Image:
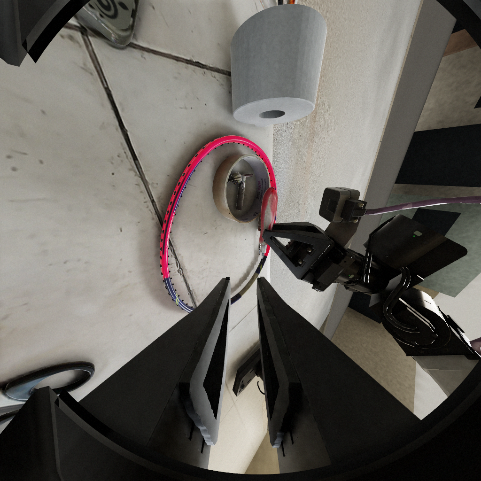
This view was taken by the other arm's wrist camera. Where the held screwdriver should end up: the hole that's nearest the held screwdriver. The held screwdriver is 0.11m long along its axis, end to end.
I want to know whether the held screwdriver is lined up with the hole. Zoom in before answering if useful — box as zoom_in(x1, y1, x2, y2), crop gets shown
zoom_in(180, 60, 370, 250)
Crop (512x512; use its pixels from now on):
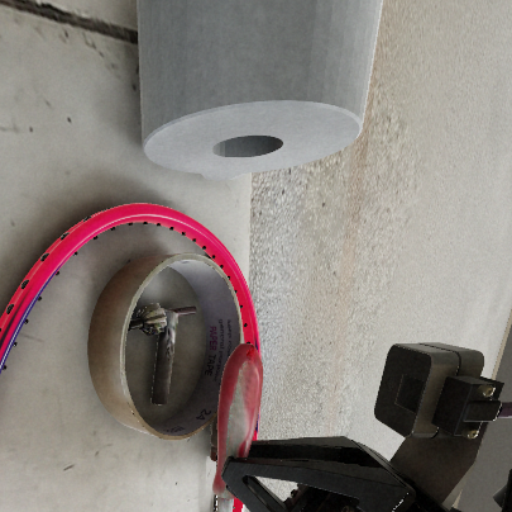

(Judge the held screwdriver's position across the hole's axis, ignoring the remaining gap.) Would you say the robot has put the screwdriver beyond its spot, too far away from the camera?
Yes

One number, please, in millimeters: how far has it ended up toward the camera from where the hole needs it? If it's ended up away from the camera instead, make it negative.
-8.3 mm

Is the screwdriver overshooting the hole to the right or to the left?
right

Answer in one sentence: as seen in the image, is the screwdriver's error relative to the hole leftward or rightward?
Its error is rightward.

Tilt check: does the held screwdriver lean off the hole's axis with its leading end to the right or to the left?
Right

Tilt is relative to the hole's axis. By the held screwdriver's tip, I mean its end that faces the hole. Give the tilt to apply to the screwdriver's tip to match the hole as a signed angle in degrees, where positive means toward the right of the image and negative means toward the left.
-3°
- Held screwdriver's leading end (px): (246, 343)
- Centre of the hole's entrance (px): (246, 147)
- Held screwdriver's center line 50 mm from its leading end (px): (234, 443)
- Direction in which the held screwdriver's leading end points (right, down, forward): [0.03, -0.89, -0.46]
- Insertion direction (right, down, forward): [-0.03, -0.89, -0.46]
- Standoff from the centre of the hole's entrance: 69.2 mm
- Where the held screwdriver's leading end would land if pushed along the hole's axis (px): (260, 153)
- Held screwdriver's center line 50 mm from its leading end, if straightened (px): (239, 443)
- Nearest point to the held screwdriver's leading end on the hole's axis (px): (235, 345)
